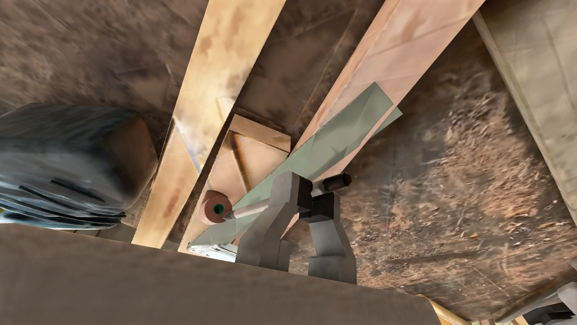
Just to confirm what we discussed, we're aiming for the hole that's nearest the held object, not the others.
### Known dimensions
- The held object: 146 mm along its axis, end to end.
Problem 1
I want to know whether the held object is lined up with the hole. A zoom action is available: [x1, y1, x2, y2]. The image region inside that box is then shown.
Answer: [180, 170, 280, 270]
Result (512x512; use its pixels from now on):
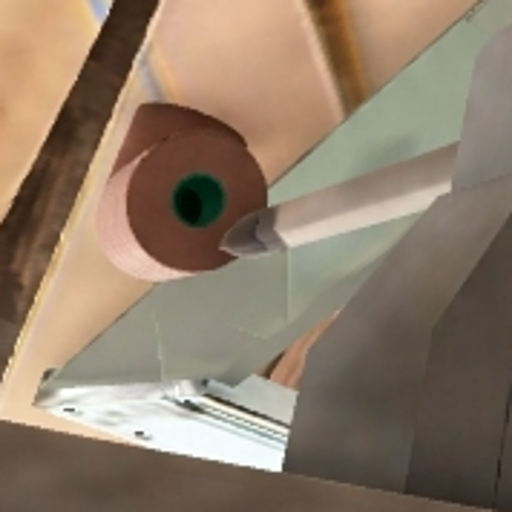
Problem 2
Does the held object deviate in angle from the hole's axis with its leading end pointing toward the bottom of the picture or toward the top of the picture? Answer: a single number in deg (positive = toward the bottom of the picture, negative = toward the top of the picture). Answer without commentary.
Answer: 3
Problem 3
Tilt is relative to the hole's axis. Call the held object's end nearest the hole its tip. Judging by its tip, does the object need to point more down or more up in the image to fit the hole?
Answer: up
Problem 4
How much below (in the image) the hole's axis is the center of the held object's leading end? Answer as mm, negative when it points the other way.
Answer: 8.5
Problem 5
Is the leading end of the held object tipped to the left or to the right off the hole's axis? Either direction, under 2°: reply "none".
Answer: left
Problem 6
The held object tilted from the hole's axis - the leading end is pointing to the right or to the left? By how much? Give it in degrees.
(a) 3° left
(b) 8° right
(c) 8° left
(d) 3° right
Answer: c
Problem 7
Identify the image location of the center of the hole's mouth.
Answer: (199, 200)
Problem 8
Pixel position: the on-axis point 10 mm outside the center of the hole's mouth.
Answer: (212, 194)
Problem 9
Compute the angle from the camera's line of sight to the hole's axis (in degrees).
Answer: 14°
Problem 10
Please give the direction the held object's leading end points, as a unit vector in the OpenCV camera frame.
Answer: [-0.62, 0.31, 0.72]
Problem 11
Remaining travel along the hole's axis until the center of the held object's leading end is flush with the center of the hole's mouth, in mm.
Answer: Hard to tell from nearly end-on: probably 0 to 17 mm. A side view would help.
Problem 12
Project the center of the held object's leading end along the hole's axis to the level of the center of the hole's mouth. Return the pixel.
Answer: (216, 247)
